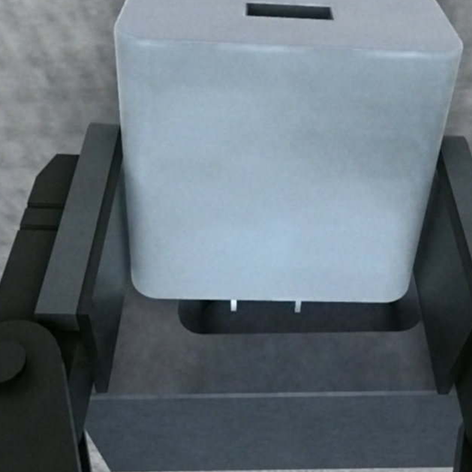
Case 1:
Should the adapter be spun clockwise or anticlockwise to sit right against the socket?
clockwise
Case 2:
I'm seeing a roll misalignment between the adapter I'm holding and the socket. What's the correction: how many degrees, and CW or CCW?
2° CW
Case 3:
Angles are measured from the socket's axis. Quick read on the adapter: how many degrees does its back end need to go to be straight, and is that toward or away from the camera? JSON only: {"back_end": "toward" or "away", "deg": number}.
{"back_end": "toward", "deg": 13}
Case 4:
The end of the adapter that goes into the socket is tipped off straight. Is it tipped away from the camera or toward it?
toward
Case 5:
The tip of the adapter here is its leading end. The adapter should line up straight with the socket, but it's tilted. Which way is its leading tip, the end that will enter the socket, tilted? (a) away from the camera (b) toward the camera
b
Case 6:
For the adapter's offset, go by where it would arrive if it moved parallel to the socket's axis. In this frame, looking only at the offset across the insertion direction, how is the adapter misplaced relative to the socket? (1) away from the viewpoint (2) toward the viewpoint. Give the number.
2
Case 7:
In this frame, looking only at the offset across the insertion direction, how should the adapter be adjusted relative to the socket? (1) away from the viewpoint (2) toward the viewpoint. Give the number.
1
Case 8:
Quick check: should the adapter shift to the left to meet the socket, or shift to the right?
It should shift to the right.
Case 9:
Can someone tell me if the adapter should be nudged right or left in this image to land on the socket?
It should be nudged right.
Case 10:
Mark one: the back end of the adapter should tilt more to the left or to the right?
left
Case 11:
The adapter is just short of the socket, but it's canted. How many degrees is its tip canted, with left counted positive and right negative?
+5°
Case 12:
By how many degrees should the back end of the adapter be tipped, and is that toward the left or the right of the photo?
5°, toward the left.
